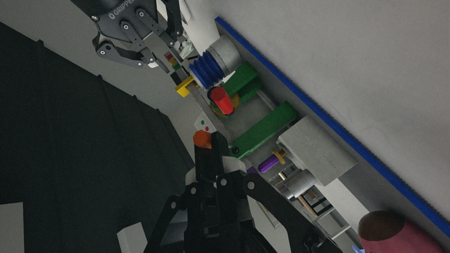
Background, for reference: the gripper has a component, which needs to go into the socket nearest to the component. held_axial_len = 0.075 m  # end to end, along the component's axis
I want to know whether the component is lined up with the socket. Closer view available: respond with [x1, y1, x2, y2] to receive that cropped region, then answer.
[180, 90, 280, 190]
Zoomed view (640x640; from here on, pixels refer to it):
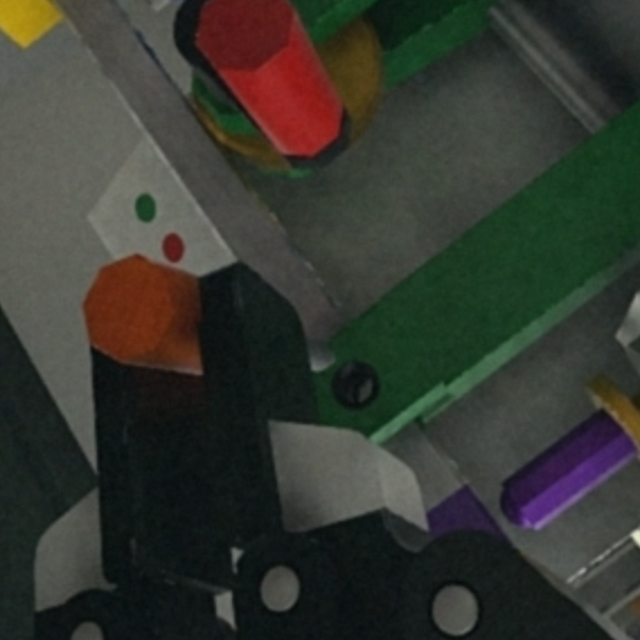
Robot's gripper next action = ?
Swing the component's back end 9° right, pivoting on its leading end. Shift the component 2.3 mm right and 3.7 mm down in the image. Then push it straight in.
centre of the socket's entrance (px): (355, 385)
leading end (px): (328, 358)
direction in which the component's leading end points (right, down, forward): [0.38, 0.20, 0.90]
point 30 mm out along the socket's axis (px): (326, 369)
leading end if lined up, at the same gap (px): (340, 376)
